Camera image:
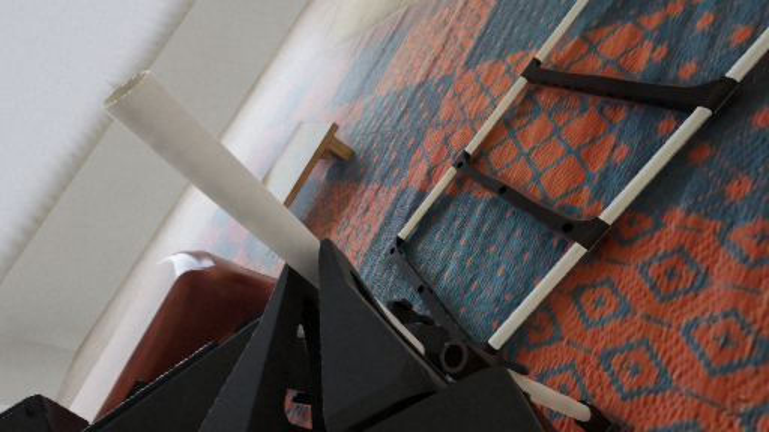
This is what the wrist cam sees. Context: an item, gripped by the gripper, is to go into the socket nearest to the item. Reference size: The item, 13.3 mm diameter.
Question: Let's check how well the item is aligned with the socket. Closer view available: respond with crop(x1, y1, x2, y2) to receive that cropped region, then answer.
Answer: crop(390, 272, 550, 432)
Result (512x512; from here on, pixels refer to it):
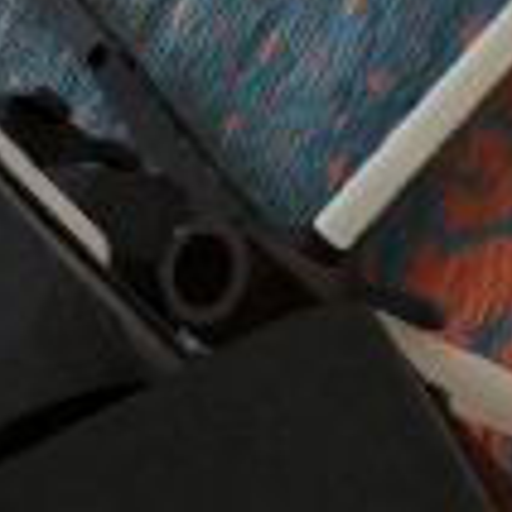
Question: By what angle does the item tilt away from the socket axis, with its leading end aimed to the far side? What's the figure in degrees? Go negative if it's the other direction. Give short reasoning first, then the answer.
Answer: If it were straight, the item would be seen about 45° from end-on
It's seen about 28° from end-on
Its tail end leans 45 - 28 = 17° to the near side, so its leading end points to the far side
Answer: 17
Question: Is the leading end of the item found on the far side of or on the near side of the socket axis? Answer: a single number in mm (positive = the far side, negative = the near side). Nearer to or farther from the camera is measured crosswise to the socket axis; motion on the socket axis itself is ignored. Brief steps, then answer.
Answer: Leading end at (72, 258), socket at (203, 269)
Gap along the axis ≈ 26.1 mm
Pushed straight in, it lands at (165, 296)
Its miss has a component of 27.6 px to the far side
Scale that way ≈ 4.36 px/mm
Offset = 27.6 / 4.36 = 6.3 mm
Answer: 6.3
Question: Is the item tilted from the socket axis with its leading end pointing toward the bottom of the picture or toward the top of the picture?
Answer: Down
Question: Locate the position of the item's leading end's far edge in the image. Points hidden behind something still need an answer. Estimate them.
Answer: (41, 242)
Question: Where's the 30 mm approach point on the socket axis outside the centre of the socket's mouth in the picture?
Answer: (96, 222)
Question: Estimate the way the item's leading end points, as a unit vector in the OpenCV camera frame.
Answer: [0.42, 0.60, 0.68]
